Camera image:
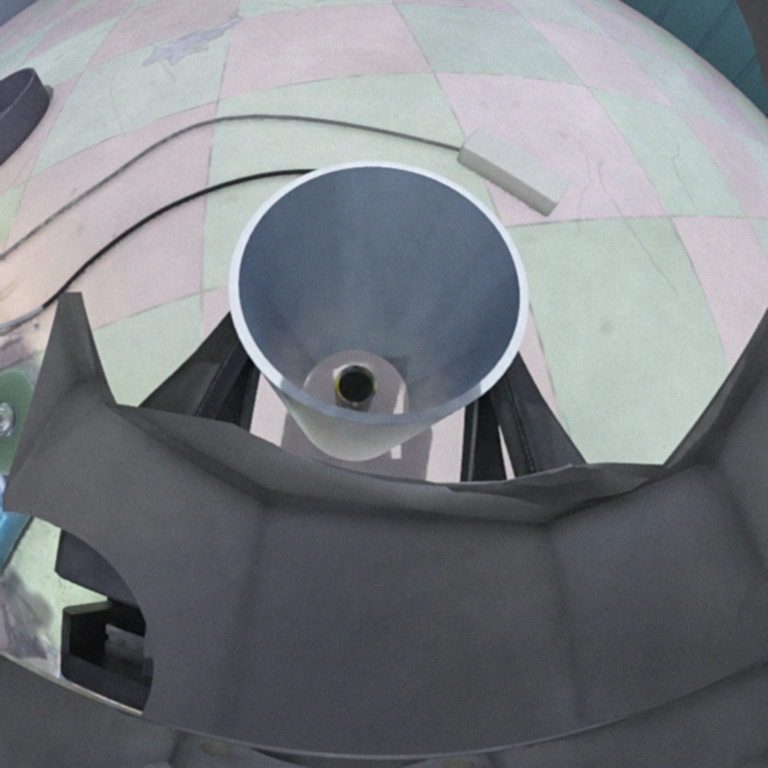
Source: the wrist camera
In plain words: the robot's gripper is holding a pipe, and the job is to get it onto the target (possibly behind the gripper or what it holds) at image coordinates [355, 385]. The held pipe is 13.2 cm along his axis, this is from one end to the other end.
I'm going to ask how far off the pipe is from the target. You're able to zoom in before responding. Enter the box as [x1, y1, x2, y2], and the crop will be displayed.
[230, 290, 440, 500]
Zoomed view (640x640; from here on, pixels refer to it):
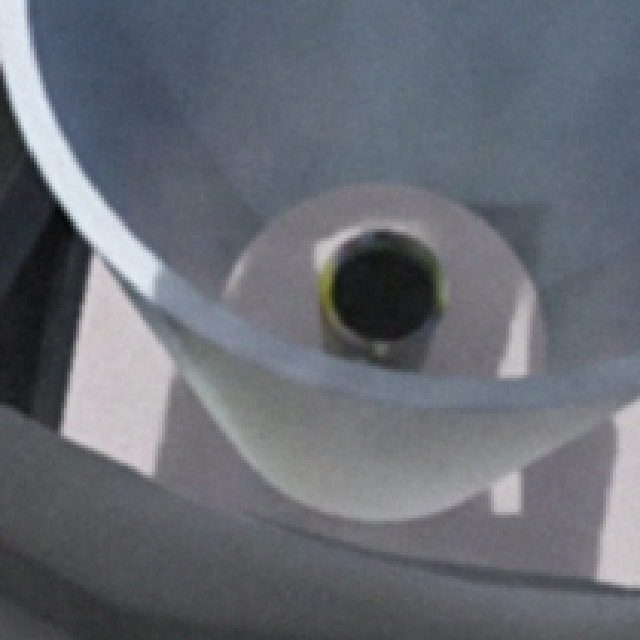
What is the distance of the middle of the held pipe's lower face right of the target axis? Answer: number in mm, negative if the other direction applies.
-1
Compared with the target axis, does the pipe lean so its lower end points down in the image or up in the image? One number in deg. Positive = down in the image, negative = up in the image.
0
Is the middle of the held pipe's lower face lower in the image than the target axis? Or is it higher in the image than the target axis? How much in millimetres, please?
11 mm lower
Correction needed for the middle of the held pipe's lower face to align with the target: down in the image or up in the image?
Up
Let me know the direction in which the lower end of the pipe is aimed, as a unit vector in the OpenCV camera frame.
[-0.11, 0.24, 0.96]
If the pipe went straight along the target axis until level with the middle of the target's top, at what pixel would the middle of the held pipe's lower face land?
(379, 352)
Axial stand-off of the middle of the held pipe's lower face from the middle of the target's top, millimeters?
Can't tell exactly when looking along the axis: roughly 0 to 19 mm. A side view would settle it.
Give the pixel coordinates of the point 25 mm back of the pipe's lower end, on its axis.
(387, 309)
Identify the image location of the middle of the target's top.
(383, 290)
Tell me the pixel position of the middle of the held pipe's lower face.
(380, 342)
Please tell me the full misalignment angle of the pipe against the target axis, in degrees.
1
